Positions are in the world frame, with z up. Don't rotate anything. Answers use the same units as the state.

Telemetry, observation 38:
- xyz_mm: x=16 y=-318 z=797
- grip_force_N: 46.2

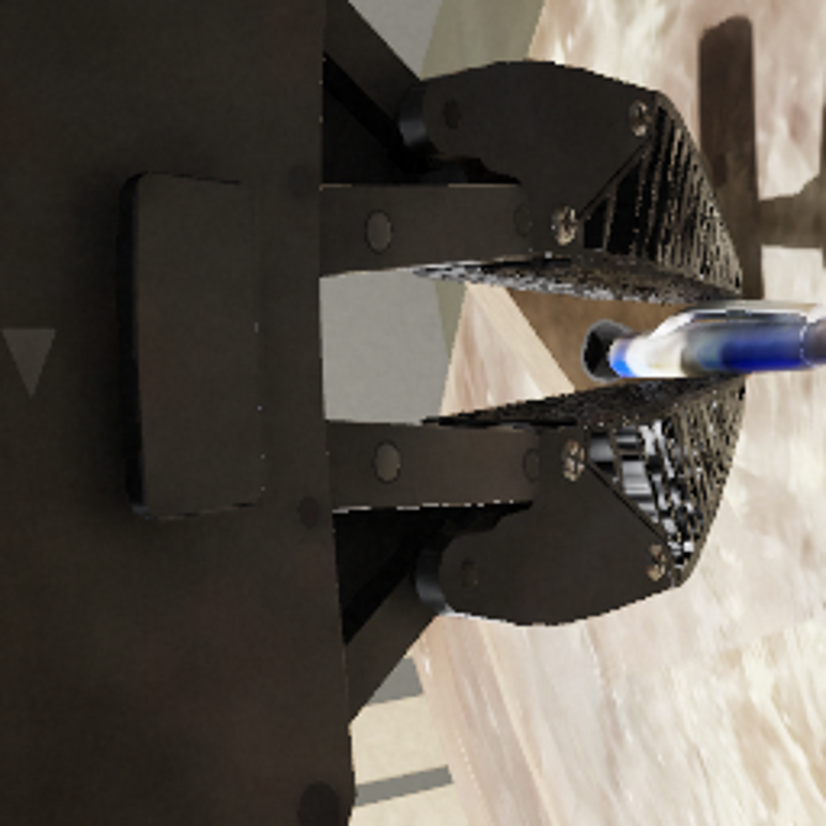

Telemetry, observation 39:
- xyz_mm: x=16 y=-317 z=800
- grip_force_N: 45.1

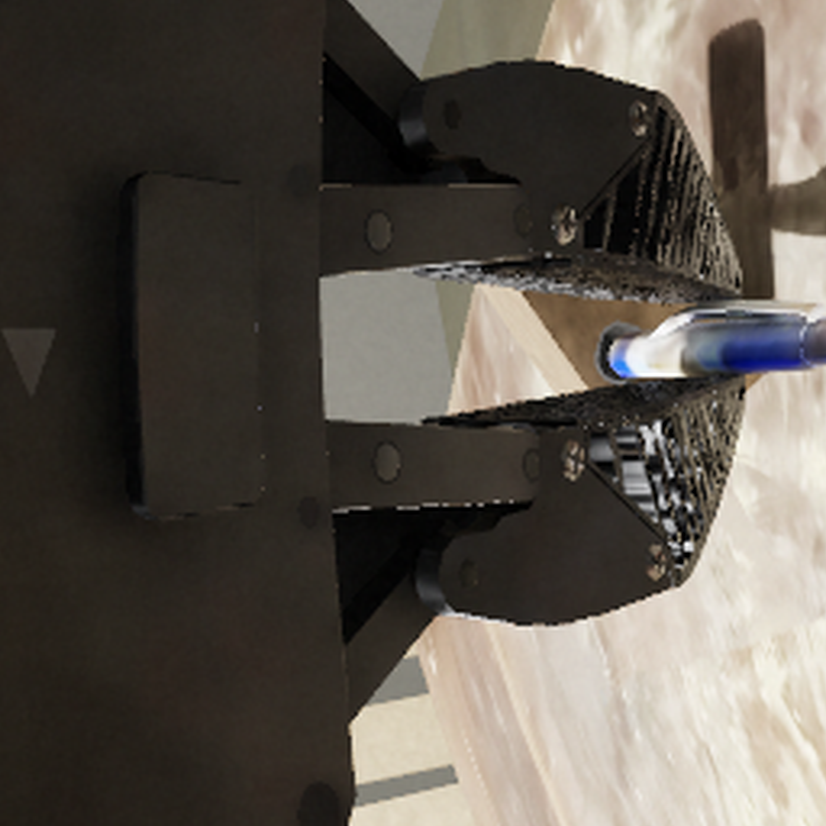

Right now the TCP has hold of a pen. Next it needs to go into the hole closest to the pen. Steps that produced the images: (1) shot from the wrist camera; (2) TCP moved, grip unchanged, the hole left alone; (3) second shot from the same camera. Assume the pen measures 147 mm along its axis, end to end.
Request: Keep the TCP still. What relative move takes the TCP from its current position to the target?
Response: x=0 y=0 z=0

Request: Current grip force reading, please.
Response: 45.1 N
